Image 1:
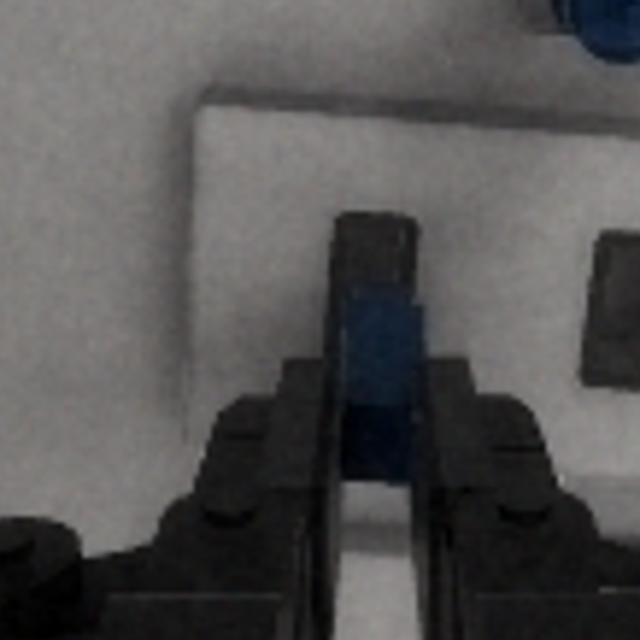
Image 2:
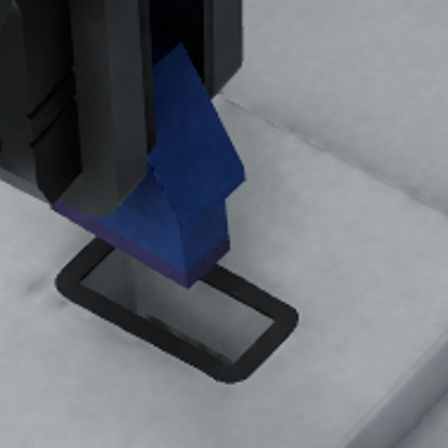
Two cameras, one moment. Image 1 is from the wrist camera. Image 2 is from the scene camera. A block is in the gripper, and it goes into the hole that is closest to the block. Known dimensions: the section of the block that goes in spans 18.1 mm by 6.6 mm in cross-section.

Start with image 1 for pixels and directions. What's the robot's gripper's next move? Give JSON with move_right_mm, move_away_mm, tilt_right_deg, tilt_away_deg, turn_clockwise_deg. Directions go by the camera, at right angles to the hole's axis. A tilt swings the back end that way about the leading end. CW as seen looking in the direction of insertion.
{"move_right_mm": -0.3, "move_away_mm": -3.2, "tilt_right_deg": -1, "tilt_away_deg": 0, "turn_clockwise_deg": -2}

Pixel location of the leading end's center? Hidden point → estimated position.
(373, 345)

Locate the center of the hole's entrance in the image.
(370, 296)

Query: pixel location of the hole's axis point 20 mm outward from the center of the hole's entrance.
(371, 357)

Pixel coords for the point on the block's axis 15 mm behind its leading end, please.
(377, 396)

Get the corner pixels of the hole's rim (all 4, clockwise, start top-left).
(347, 226), (404, 230), (392, 363), (338, 359)

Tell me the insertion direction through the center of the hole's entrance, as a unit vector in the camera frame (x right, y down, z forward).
[-0.03, -0.30, 0.95]

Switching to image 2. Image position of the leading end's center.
(140, 229)

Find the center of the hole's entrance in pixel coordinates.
(176, 300)

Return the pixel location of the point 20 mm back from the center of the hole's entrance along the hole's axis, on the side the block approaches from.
(160, 166)

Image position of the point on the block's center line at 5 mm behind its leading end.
(135, 196)

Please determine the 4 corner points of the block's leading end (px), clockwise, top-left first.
(50, 209), (93, 169), (231, 250), (188, 291)

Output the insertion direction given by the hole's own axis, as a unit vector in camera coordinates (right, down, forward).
[0.08, 0.66, 0.75]

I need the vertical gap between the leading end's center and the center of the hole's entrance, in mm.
9

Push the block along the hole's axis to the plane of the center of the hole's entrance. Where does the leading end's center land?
(148, 290)

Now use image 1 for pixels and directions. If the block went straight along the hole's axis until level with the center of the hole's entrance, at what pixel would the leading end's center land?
(373, 317)

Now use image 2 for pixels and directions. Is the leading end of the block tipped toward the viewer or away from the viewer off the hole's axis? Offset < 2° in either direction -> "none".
none
